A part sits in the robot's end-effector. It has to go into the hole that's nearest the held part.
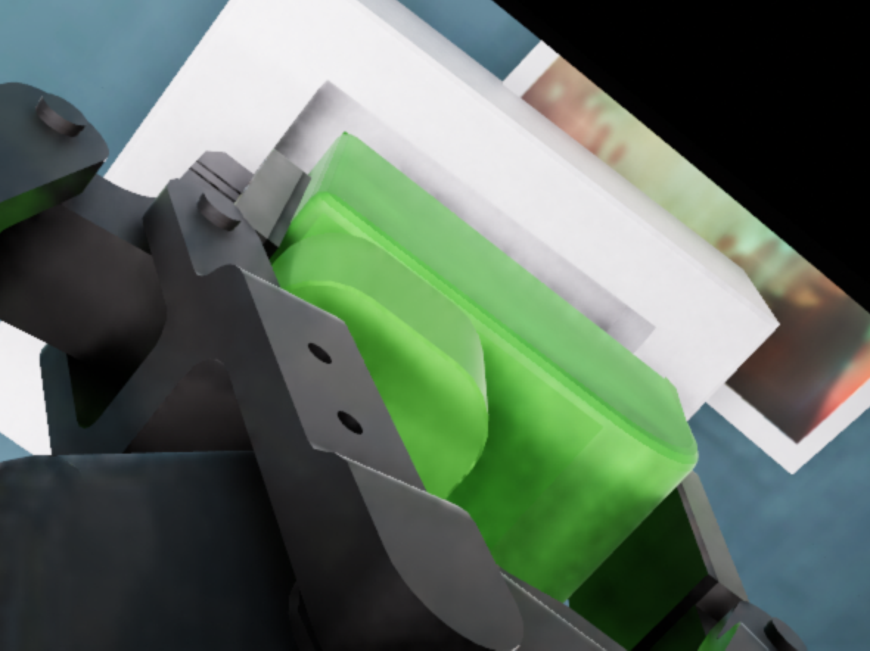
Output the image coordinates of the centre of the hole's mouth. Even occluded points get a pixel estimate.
(368, 357)
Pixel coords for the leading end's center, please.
(382, 409)
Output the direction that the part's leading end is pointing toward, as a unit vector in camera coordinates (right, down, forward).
[0.07, -0.26, 0.96]
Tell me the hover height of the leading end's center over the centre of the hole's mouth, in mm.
12
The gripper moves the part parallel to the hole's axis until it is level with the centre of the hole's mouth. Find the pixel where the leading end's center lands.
(385, 375)
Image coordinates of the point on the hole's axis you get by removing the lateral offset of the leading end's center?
(363, 390)
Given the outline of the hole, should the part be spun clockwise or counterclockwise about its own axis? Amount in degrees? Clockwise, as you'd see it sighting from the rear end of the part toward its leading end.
1 degree counterclockwise
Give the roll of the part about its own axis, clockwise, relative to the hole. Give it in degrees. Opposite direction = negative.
1
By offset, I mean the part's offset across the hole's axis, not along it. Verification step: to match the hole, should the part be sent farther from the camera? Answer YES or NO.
NO
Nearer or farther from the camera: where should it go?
nearer
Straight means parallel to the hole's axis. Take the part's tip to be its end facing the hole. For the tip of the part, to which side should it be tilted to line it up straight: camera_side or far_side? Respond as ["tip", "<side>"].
["tip", "camera_side"]
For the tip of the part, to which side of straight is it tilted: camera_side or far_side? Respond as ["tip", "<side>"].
["tip", "far_side"]
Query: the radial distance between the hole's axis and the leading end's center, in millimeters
4
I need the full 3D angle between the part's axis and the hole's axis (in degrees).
3
